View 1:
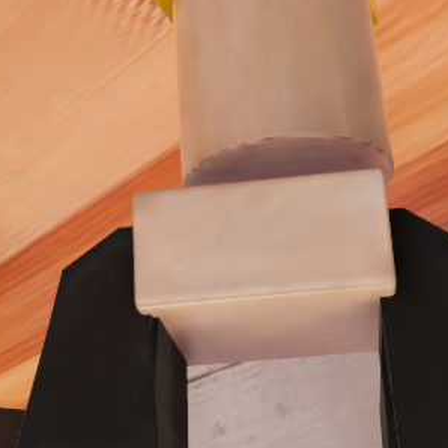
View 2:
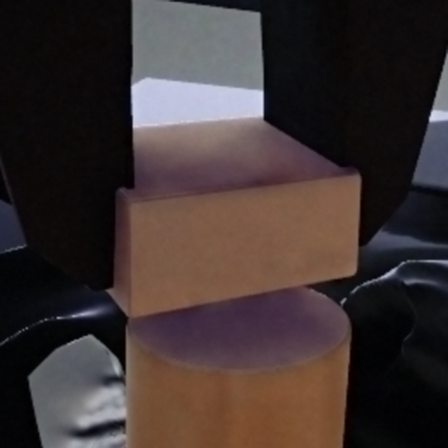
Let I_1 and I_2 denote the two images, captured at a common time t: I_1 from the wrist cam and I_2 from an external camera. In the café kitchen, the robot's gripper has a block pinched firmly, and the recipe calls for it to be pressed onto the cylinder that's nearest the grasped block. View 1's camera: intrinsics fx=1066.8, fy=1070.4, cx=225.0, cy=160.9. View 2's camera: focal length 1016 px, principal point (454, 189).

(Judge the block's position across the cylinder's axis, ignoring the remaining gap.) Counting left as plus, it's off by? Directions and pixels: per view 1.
3.3 mm
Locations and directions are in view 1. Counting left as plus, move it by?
-3.3 mm
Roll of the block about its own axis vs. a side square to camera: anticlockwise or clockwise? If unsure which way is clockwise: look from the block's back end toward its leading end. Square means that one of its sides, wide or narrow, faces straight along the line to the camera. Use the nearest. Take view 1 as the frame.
anticlockwise
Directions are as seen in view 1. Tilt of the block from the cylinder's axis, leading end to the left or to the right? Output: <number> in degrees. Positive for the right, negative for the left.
1.4
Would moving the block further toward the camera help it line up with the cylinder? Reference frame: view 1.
No
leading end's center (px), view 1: (267, 221)
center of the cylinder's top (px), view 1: (288, 184)
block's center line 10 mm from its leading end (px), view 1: (272, 295)
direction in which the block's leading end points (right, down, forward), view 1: [-0.05, -0.91, 0.42]
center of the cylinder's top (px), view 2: (241, 318)
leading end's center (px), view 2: (205, 255)
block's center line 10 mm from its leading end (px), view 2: (205, 184)
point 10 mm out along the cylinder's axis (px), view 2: (244, 248)
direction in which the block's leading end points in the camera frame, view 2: [-0.08, 0.94, 0.32]
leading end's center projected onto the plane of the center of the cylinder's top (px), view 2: (203, 306)
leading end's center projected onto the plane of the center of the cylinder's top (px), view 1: (262, 170)
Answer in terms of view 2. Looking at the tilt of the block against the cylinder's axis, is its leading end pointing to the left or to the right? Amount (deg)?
1.1° right
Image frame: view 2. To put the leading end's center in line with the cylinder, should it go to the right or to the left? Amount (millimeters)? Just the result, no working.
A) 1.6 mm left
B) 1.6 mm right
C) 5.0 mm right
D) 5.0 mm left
C
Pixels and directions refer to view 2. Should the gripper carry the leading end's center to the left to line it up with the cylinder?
no
